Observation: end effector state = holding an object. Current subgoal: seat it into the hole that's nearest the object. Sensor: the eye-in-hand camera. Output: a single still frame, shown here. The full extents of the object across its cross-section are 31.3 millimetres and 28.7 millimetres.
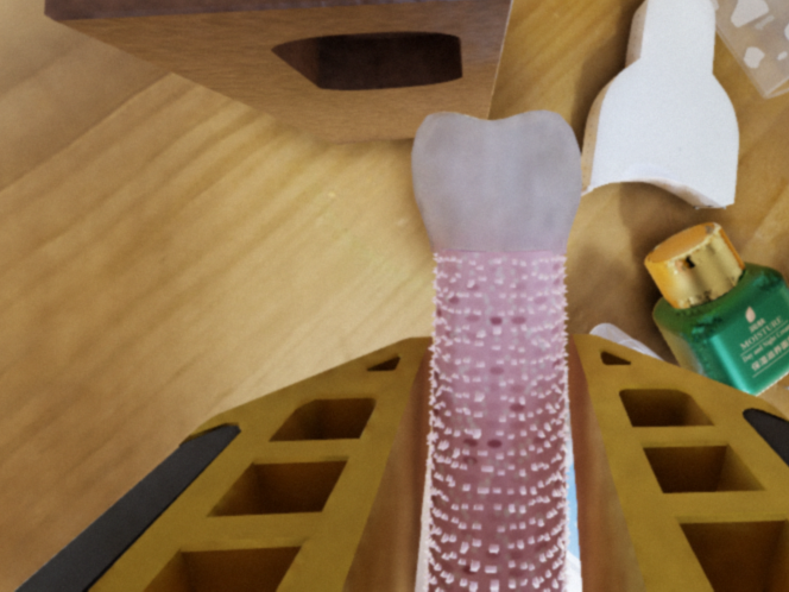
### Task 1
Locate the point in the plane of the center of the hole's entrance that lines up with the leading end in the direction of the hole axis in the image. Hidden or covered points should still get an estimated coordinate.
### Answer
(497, 60)
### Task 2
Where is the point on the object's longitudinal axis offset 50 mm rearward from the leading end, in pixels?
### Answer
(502, 400)
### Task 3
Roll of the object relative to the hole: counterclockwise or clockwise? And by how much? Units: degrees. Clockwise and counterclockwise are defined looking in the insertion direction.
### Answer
Counterclockwise, 13°
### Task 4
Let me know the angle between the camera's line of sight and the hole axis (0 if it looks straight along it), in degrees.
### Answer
72°
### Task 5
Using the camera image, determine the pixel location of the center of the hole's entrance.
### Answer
(382, 65)
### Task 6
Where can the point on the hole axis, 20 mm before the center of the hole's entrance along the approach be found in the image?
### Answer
(390, 172)
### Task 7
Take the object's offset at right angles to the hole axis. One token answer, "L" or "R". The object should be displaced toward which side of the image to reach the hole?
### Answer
L
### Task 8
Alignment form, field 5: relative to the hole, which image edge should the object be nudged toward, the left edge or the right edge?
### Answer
Left edge
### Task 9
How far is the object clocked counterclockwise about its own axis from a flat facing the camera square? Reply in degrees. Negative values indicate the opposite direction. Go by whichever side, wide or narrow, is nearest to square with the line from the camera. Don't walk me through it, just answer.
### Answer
9
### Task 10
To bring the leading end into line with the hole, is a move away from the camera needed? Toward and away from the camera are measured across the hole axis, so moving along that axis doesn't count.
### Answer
No
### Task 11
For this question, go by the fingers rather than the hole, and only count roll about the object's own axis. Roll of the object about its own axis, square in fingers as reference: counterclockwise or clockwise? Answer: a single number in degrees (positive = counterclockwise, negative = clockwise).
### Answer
8
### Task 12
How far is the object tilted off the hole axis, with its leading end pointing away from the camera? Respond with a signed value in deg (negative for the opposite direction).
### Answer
-1
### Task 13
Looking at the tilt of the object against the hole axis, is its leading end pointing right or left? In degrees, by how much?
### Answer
Right, 7°
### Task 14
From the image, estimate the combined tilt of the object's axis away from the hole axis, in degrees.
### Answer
7°
